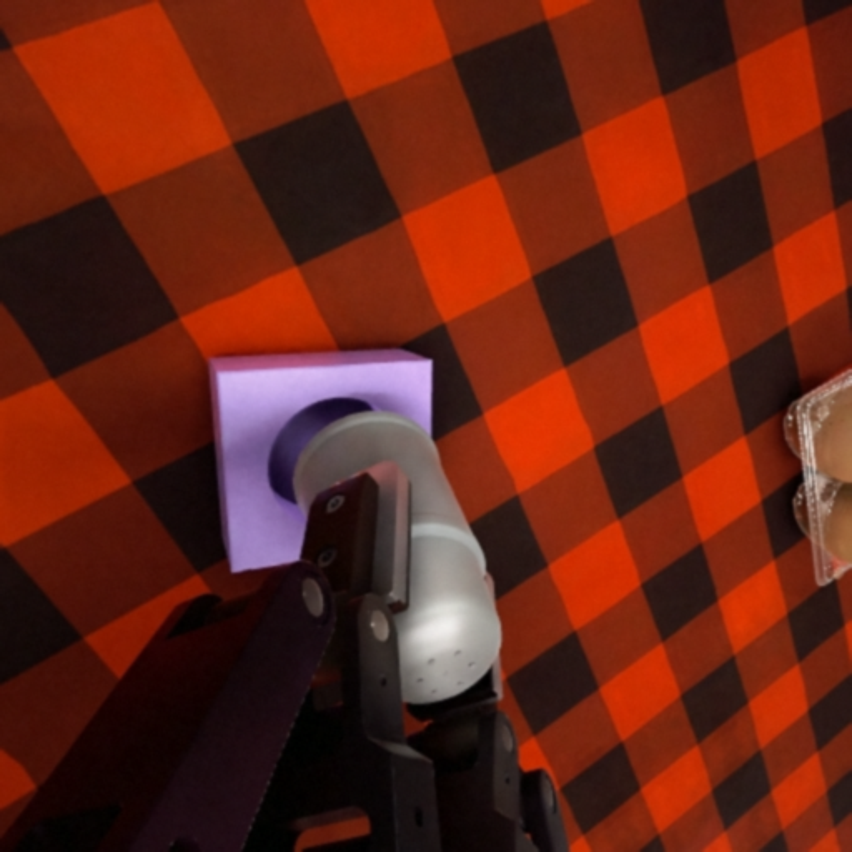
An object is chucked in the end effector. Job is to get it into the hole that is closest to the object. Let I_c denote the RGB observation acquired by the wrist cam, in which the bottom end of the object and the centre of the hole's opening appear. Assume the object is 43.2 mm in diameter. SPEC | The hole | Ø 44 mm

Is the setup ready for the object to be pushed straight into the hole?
No. Swing the object's rear end 5 deg to the right and 16 deg toward the top of the picture, pivoting on its leading end. Move the object 4.3 mm to the left and 1.8 mm toward the bottom of the picture. Then slide it straight in.
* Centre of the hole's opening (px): (338, 465)
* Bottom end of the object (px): (367, 473)
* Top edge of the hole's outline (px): (336, 396)
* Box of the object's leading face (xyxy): [292, 409, 437, 531]
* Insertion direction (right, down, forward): [-0.39, -0.23, 0.89]
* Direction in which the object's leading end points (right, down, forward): [-0.29, -0.49, 0.82]
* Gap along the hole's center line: 16.5 mm
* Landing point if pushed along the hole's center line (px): (351, 457)
